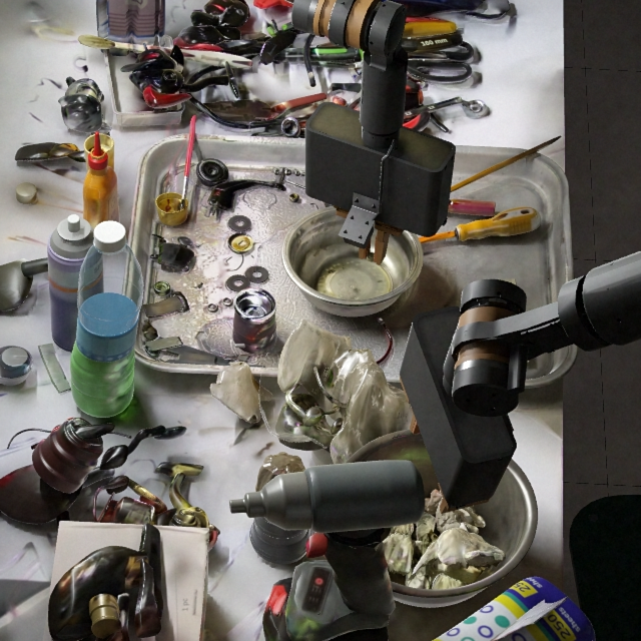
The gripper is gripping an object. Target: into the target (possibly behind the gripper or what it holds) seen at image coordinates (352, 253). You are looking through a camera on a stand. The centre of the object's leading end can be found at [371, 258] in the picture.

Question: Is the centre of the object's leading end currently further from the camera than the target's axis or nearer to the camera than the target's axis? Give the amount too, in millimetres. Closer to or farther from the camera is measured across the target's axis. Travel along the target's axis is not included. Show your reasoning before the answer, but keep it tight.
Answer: Lower end at [371, 258], target at [352, 253]
Gap along the axis ≈ 3.0 mm
Pushed straight in, it lands at [371, 260]
Its miss has a component of 6.2 px nearer to the camera
Scale that way ≈ 0.71 px/mm
Offset = 6.2 / 0.71 = 8.7 mm
Answer: 8.7 mm nearer
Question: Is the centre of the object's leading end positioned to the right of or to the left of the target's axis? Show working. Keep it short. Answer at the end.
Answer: Lower end at [371, 258], target at [352, 253]
Gap along the axis ≈ 3.0 mm
Pushed straight in, it lands at [371, 260]
Its miss has a component of 19.2 px to the right
Scale that way ≈ 1.0 px/mm
Offset = 19.2 / 1.0 = 19.2 mm
Answer: Right
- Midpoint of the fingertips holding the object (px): [372, 257]
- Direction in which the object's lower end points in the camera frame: [-0.04, 0.71, 0.70]
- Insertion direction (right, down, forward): [-0.04, 0.69, 0.72]
